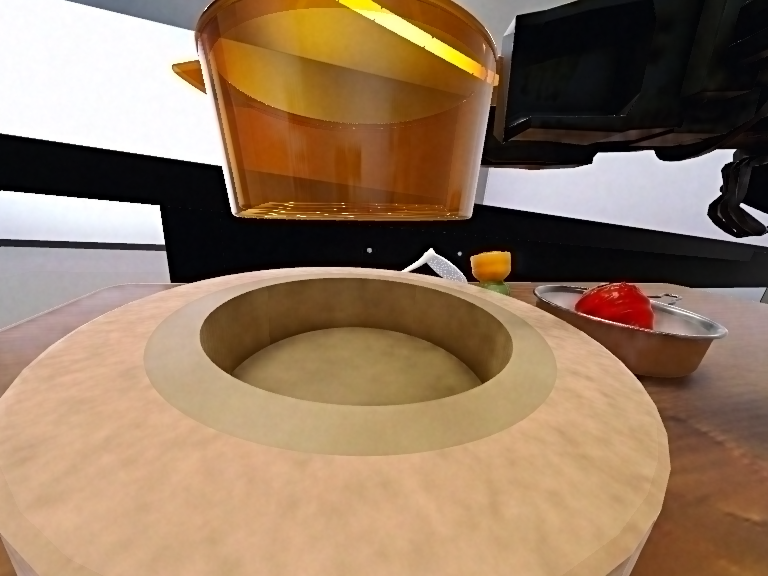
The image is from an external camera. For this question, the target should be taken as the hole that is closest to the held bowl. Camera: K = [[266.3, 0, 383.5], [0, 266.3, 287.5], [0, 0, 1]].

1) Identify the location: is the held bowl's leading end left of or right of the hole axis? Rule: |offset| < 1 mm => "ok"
Left
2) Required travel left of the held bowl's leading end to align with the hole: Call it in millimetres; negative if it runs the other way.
-4.0
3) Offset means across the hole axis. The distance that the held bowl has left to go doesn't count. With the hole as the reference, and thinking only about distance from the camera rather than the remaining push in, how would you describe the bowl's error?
Further from the camera than the target
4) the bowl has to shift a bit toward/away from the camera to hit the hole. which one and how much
toward, 22.7 mm
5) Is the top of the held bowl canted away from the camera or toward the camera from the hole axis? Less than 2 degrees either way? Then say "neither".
neither
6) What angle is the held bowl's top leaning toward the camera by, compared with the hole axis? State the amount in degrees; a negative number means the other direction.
0
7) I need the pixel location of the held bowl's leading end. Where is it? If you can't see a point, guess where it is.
[357, 216]
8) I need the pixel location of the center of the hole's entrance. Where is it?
[364, 310]
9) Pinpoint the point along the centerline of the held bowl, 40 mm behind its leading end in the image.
[355, 85]
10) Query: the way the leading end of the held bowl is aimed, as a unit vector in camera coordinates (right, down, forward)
[-0.01, 0.96, 0.28]
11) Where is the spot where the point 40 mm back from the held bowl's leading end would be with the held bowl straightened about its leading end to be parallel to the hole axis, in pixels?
[363, 86]
